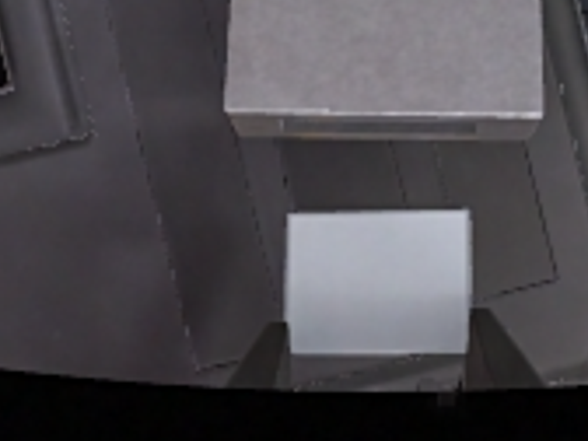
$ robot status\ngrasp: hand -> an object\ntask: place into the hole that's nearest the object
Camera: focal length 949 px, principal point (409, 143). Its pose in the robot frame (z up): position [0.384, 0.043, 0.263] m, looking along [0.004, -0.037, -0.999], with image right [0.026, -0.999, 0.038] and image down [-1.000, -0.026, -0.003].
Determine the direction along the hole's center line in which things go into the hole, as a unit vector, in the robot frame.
[0.97, 0.01, -0.26]
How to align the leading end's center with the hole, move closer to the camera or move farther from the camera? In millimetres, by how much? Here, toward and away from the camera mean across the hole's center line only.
Farther, 4.5 mm
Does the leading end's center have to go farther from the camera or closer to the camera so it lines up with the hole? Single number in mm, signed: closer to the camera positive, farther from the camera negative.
-4.5
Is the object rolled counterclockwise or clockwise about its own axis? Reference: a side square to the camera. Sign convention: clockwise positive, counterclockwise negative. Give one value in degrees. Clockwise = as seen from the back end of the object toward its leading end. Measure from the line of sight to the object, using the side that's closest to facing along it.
-7
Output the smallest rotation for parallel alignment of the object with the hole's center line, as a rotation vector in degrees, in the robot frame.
[0, 0, -1]
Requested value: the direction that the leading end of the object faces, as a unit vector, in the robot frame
[0.97, 0.02, -0.26]
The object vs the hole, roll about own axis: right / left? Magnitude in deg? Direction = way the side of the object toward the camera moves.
Left, 7°
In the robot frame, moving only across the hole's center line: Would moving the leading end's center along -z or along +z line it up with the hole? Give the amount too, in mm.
-z, 4.3 mm
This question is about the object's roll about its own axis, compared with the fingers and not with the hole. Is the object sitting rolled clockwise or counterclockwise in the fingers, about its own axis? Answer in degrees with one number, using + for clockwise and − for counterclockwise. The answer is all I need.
-8
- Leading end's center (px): (378, 212)
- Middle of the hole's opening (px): (379, 127)
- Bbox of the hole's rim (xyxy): [278, 120, 480, 134]
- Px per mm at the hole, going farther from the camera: 1.7
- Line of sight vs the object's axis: 79°
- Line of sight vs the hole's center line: 74°
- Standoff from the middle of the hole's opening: 14.7 mm
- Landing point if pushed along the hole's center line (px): (380, 119)
